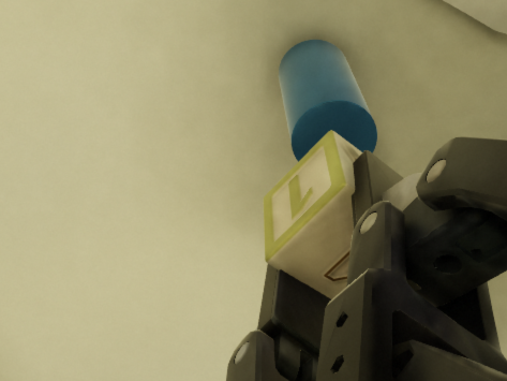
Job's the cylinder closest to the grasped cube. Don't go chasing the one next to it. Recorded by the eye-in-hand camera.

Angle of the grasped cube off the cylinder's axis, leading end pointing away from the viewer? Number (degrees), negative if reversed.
1
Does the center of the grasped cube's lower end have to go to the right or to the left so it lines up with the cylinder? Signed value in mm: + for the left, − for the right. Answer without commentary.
-4
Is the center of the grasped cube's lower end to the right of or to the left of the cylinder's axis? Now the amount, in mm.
4 mm left
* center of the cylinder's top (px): (334, 140)
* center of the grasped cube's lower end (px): (335, 191)
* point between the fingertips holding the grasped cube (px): (346, 221)
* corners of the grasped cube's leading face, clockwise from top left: (329, 126), (407, 185), (340, 251), (261, 197)
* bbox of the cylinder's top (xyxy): [291, 100, 378, 177]
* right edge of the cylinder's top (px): (377, 127)
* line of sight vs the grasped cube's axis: 33°
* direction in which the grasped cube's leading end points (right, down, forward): [-0.07, -0.41, 0.91]
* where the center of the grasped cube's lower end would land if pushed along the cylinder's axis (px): (321, 141)
